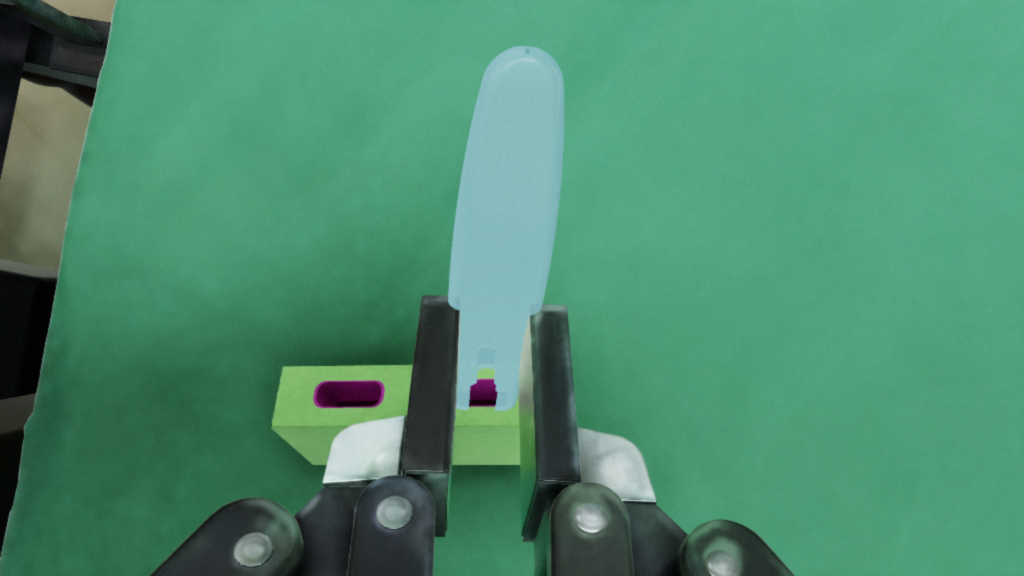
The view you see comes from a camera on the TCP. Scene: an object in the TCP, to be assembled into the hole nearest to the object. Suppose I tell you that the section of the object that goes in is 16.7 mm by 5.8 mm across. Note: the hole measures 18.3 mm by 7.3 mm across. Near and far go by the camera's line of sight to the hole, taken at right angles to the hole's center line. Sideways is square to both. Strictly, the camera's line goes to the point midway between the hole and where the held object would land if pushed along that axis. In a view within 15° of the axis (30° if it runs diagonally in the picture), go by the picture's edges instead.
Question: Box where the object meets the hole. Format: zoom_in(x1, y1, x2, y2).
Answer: zoom_in(320, 270, 600, 550)
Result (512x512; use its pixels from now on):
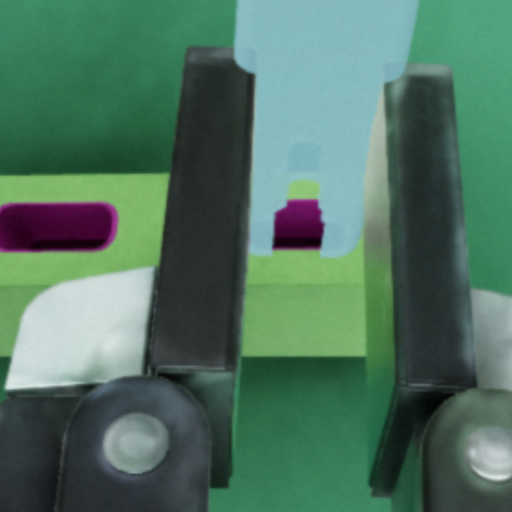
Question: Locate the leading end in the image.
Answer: (296, 235)
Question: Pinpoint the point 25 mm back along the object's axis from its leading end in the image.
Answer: (306, 163)
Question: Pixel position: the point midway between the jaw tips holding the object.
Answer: (313, 113)
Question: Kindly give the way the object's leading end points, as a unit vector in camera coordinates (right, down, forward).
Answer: [-0.08, 0.47, 0.88]
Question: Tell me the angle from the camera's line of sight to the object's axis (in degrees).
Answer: 20°
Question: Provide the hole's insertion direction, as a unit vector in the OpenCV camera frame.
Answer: [0.10, 0.49, 0.87]
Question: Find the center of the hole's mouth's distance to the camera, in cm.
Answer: 20.8 cm
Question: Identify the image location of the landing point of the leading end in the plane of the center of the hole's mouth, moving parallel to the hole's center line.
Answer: (315, 285)
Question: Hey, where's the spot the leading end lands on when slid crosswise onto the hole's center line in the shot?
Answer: (275, 171)
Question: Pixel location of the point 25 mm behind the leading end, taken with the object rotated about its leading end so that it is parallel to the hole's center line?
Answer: (267, 157)
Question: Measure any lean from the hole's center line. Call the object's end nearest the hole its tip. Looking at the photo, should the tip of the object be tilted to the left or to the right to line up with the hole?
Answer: To the right.
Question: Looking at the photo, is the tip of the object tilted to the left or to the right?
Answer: To the left.
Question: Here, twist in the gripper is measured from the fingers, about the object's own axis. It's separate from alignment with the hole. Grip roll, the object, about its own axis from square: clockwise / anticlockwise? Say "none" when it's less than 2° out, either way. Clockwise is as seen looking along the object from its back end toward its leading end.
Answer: none
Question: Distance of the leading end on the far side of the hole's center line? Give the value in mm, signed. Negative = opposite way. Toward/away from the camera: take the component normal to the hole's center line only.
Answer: -9.9
